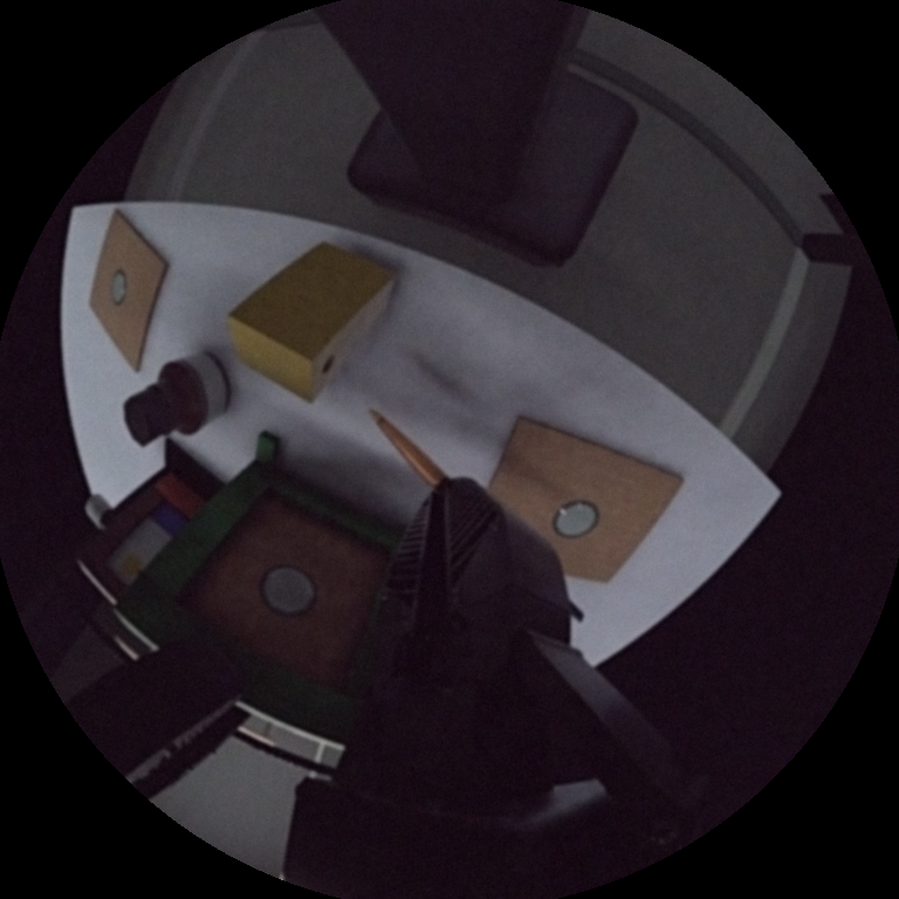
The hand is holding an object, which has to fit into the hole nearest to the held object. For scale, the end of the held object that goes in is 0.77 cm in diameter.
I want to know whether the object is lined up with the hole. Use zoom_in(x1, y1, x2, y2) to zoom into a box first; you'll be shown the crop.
zoom_in(300, 320, 450, 470)
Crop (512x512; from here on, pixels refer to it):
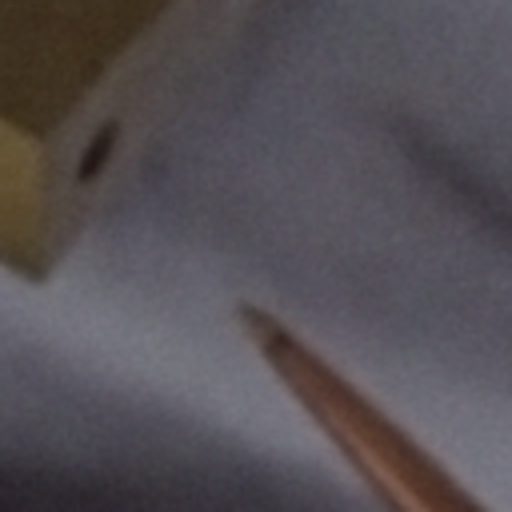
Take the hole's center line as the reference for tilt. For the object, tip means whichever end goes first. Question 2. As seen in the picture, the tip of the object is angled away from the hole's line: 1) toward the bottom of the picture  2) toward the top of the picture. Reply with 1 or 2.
2
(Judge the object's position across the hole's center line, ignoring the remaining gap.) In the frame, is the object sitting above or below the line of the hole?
Below
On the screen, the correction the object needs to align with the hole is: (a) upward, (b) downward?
(a) upward
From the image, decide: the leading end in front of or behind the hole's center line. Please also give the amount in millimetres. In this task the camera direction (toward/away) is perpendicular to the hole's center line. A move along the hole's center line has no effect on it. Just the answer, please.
Behind, 7 mm
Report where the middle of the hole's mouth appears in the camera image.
[98, 151]
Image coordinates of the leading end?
[237, 303]
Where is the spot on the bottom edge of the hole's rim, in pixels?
[80, 184]
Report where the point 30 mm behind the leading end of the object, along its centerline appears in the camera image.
[412, 482]
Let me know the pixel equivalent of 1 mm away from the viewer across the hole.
2.6
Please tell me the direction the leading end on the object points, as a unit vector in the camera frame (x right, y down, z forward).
[-0.69, -0.71, -0.13]
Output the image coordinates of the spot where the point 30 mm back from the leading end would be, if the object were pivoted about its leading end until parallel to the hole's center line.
[455, 425]
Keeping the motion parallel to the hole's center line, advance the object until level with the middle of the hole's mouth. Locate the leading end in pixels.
[81, 215]
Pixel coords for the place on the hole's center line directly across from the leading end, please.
[263, 243]
